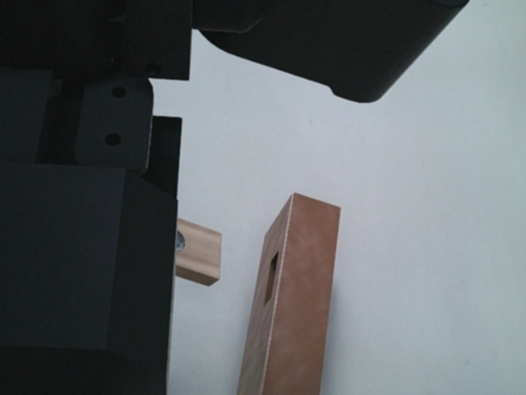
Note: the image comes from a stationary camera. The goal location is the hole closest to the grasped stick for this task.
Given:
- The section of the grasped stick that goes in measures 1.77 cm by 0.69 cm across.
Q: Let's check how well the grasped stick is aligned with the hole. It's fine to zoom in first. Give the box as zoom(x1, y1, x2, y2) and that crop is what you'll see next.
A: zoom(140, 180, 300, 340)
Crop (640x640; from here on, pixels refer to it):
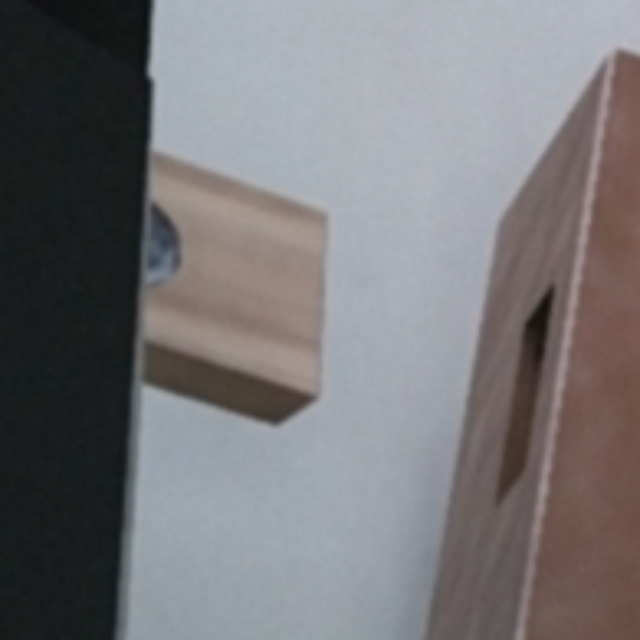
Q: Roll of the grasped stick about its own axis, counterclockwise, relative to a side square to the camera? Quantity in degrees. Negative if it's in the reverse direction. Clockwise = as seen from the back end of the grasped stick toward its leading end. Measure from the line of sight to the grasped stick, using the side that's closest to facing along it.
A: 32
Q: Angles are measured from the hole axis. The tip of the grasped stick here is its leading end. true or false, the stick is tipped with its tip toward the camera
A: false
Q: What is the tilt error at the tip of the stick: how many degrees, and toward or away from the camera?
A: 19° away from the camera
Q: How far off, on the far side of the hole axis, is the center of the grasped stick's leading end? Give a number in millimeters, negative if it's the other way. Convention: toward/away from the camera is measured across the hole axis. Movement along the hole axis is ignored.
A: -1.9
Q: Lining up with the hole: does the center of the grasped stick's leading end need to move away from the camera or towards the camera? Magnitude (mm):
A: Away, 1.9 mm
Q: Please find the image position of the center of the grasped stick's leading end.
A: (303, 318)
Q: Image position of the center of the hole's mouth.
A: (525, 394)
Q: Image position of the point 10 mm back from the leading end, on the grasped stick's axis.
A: (201, 284)
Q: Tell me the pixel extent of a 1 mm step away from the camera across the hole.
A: 2.5
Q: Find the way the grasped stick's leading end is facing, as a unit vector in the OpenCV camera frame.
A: [0.81, 0.32, 0.49]
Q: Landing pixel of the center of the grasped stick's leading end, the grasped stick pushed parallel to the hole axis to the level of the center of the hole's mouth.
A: (531, 389)
